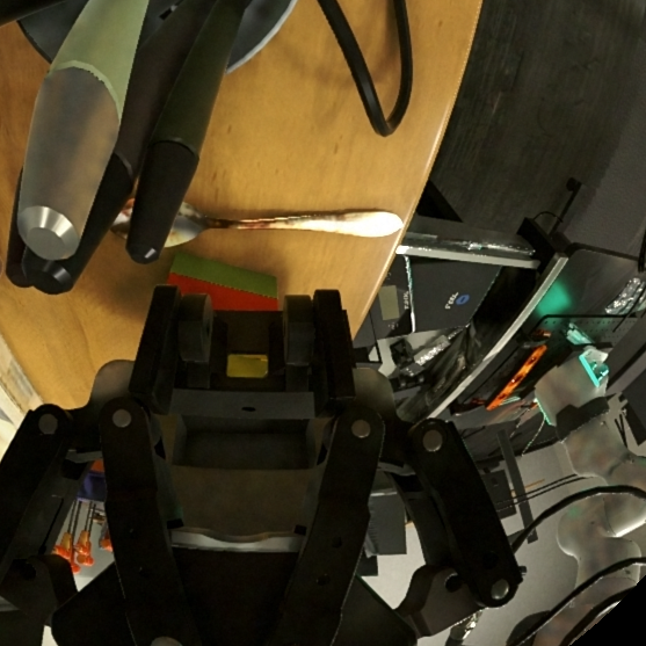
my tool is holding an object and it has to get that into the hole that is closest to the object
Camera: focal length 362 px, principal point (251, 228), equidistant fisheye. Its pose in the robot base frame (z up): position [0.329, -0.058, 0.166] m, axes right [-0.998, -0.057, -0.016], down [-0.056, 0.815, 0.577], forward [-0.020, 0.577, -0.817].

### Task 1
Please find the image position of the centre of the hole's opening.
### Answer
(244, 440)

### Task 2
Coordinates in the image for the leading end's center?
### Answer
(249, 382)

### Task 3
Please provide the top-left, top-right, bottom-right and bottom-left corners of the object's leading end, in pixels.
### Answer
(167, 345), (334, 346), (342, 417), (156, 414)

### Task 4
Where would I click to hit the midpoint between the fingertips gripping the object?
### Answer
(247, 295)

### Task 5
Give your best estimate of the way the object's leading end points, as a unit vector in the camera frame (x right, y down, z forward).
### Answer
[0.02, 0.75, 0.67]

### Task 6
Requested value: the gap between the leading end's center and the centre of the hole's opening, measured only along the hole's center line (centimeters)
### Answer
5.8 cm

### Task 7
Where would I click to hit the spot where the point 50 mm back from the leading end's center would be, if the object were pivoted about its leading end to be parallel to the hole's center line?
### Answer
(248, 305)

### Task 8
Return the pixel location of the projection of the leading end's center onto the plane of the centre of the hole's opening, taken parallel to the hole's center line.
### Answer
(250, 433)

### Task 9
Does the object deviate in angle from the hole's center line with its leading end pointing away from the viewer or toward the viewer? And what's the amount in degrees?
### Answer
away, 7°

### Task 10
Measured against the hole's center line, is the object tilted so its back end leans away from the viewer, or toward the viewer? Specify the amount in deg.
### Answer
toward, 7°

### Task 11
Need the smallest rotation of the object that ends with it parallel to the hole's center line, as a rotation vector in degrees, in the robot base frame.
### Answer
[7, 0, -1]

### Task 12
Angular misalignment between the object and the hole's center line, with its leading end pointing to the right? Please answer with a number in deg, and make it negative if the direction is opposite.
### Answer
+1

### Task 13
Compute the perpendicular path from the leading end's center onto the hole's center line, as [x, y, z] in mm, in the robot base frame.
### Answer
[3.2, 0.2, 4.8]

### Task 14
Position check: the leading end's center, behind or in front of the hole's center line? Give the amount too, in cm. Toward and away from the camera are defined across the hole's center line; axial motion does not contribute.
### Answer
behind, 0.5 cm

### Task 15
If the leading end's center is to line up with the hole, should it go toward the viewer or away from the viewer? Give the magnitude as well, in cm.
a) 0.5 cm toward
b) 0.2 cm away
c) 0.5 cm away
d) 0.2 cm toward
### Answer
a

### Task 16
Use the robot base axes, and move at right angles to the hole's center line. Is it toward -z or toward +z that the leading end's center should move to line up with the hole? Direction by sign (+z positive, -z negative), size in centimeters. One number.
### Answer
+0.5
